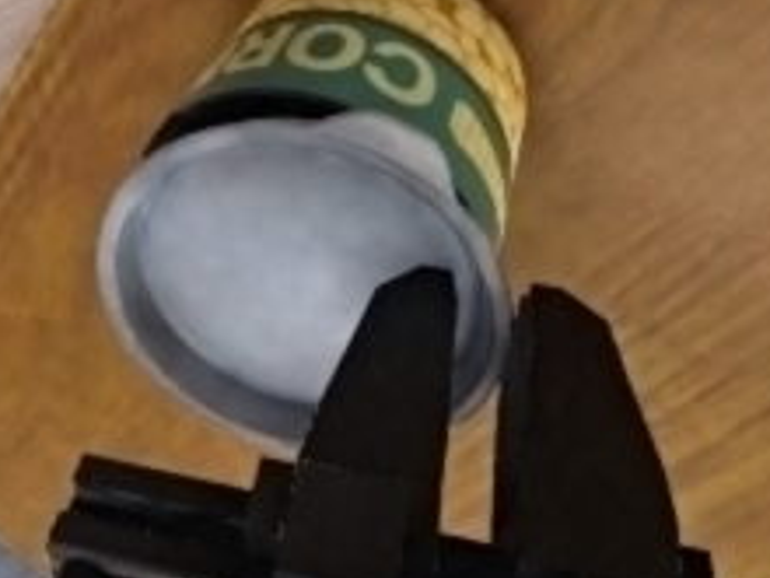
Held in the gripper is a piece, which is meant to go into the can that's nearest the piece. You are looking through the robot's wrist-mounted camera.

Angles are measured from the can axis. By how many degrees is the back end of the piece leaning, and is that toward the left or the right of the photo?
5°, toward the right.
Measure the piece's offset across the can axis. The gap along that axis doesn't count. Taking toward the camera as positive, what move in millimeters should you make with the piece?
-2.9 mm
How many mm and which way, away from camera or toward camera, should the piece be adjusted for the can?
2.9 mm away from the camera.
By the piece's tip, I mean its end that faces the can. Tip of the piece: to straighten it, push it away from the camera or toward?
Toward
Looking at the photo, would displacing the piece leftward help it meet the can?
Yes
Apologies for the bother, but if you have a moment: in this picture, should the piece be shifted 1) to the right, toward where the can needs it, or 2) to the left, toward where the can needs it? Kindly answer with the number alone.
2
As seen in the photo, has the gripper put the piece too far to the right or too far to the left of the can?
It has put it too far to the right.
